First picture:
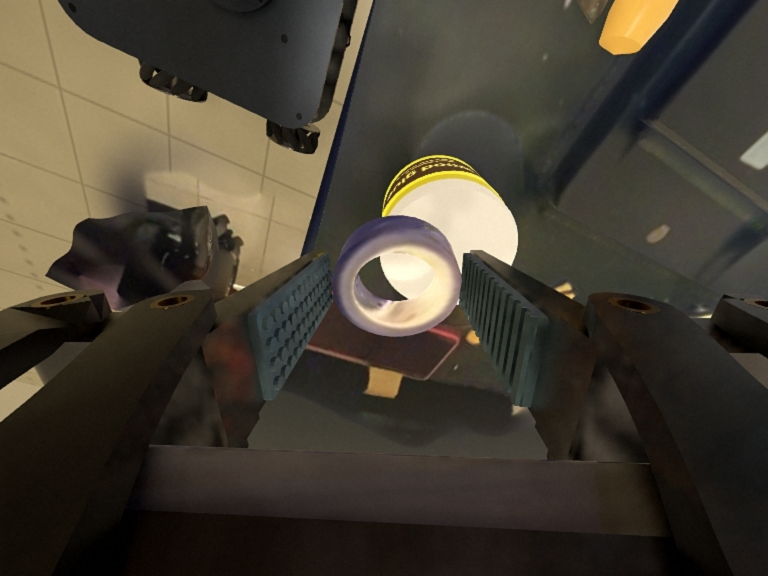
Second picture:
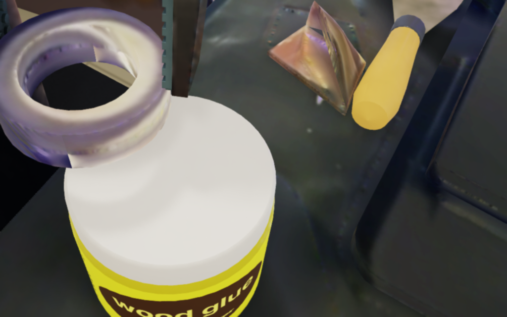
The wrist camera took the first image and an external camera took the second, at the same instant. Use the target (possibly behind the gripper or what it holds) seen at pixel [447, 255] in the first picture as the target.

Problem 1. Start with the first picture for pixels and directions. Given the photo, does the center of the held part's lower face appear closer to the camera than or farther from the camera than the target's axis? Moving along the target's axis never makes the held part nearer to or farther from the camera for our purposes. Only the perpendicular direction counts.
closer

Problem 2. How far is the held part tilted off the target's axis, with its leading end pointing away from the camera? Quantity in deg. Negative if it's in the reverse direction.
0
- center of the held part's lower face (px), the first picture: (396, 270)
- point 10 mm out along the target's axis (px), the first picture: (450, 265)
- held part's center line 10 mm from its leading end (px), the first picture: (396, 282)
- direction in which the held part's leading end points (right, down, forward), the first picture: [0.03, -0.58, 0.82]
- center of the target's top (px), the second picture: (172, 171)
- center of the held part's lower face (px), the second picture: (87, 101)
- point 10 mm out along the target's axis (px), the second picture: (170, 155)
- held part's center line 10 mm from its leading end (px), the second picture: (83, 80)
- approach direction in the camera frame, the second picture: [-0.08, 0.57, 0.82]
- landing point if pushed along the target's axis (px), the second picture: (98, 147)
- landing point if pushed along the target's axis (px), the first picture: (396, 245)

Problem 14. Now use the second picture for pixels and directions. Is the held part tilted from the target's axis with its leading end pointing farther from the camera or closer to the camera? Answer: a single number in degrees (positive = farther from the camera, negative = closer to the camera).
0
